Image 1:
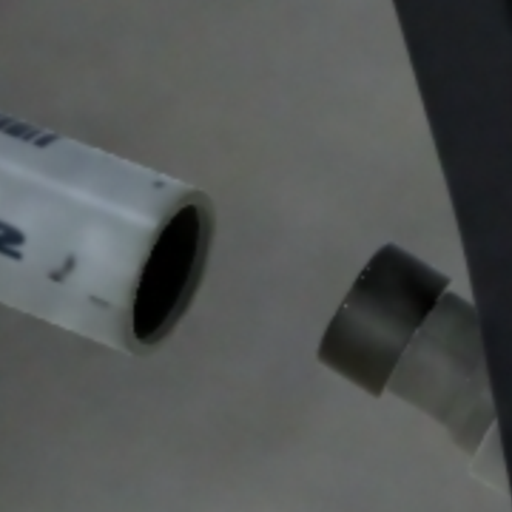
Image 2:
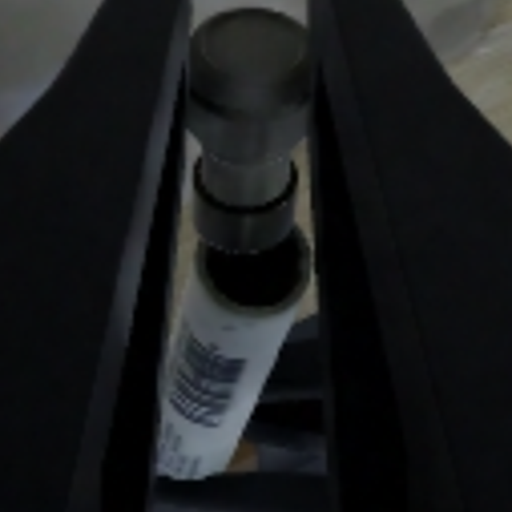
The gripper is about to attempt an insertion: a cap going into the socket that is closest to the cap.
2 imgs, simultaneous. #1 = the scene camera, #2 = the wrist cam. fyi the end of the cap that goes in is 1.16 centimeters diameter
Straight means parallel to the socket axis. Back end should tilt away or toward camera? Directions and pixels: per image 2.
toward
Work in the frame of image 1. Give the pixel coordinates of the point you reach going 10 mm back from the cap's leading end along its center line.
(456, 364)
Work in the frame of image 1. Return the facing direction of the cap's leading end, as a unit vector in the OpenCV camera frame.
[-0.85, -0.51, 0.09]
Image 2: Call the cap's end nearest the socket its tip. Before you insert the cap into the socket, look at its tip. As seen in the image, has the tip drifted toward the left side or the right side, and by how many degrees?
The right side, 11 degrees
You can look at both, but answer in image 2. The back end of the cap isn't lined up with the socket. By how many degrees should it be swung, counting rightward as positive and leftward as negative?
+11°
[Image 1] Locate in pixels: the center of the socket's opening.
(172, 274)
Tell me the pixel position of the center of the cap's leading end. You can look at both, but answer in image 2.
(243, 214)
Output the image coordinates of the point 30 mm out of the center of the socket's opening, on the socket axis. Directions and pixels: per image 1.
(501, 404)
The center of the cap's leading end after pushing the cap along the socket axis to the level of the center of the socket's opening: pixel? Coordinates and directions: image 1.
(197, 239)
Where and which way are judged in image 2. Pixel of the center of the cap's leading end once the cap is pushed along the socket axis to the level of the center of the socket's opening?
(224, 271)
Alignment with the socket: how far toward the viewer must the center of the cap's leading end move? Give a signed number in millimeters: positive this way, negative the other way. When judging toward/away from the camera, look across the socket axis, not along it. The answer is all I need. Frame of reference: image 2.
-2.8
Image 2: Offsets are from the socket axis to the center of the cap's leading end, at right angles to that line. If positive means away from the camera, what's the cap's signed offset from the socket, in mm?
-2.8 mm
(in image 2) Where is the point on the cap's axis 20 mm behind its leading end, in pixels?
(250, 77)
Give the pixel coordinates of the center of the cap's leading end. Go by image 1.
(351, 299)
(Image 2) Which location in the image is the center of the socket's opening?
(254, 258)
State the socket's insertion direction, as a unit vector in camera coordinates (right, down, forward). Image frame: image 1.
[-0.90, -0.32, 0.31]
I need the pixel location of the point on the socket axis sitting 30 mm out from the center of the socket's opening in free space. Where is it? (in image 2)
(302, 128)
